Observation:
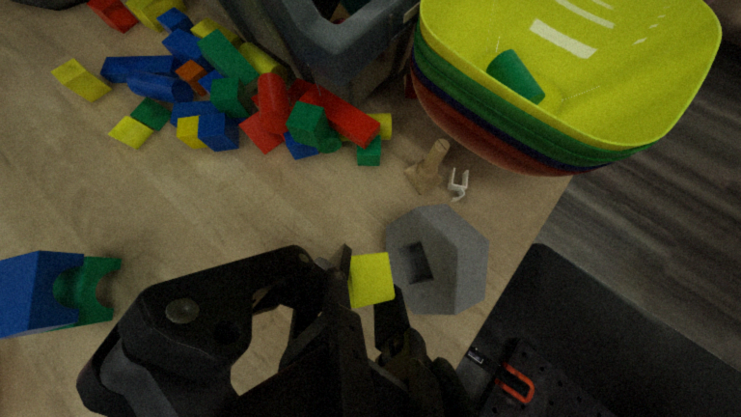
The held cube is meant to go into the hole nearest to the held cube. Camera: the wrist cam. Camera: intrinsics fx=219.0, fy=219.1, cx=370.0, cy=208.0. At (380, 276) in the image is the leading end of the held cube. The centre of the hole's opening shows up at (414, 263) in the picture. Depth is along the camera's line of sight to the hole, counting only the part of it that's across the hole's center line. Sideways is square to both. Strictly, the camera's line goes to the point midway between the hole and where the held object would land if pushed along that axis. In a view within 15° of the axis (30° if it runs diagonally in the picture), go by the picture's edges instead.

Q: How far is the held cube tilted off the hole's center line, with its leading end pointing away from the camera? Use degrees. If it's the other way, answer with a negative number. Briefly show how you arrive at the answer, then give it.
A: Leading end at (380, 276)
20 mm back along its center line: (355, 280)
If it were straight, that would be at (356, 283)
The difference has a component of 0.0 px away from the camera
At about 0.64 px/mm, that's 0.0 / 0.64 = 0.0 mm
Its back end leans asin(0.0 / 20) = 0° that way
=> 0
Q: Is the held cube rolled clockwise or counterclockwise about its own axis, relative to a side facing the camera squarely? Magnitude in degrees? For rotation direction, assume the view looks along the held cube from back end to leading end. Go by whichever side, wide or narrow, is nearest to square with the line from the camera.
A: 1° clockwise
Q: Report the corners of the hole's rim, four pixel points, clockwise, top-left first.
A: (397, 248), (420, 239), (434, 280), (409, 284)
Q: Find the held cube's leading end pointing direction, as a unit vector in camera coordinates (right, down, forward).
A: [0.87, 0.01, 0.49]
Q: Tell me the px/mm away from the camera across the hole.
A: 0.8
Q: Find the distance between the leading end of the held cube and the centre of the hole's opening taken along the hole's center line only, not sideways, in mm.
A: 33.2
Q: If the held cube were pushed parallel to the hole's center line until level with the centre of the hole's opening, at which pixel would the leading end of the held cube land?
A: (415, 265)
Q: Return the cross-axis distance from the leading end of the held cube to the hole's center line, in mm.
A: 2.0
